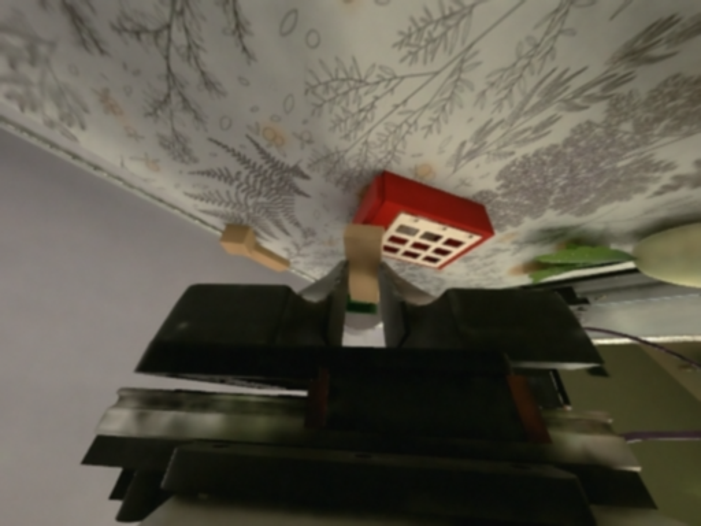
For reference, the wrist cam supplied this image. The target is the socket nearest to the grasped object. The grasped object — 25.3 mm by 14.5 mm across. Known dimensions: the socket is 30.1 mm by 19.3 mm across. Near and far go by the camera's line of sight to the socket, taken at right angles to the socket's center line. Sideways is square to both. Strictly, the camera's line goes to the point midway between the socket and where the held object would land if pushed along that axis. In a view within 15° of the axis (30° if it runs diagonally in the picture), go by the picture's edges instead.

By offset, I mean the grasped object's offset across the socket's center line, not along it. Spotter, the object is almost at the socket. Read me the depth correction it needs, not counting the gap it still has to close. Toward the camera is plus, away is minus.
-5 mm
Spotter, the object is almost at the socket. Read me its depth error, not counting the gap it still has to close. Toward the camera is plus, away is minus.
+5 mm
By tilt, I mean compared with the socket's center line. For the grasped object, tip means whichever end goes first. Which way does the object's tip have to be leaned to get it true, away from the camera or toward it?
Away
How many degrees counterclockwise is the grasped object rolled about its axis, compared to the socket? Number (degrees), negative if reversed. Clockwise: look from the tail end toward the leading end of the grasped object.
-10
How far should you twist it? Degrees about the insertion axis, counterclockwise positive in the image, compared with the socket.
+10
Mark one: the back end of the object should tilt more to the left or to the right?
right
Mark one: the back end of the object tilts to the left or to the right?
left
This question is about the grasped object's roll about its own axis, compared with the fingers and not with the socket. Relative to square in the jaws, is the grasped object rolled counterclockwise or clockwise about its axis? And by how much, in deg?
10 degrees clockwise
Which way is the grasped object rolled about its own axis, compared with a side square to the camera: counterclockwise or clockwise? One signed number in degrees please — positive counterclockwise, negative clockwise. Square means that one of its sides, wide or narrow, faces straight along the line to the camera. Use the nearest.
-11
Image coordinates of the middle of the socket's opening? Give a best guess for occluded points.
(360, 303)
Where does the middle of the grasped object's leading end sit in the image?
(365, 295)
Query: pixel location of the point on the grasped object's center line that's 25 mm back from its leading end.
(365, 278)
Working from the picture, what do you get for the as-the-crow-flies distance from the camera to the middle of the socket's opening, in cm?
22.6 cm
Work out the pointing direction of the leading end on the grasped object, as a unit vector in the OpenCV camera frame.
[0.07, 0.67, 0.74]
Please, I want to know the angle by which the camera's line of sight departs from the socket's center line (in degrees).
20
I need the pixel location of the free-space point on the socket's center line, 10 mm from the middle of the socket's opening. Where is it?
(362, 300)
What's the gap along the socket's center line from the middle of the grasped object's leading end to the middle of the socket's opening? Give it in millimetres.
Unclear at this size: probably 25 to 49 mm. A closer look would help.
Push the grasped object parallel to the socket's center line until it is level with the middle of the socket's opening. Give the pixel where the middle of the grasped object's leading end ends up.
(360, 307)
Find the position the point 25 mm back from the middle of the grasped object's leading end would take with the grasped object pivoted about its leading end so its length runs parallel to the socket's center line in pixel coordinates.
(369, 284)
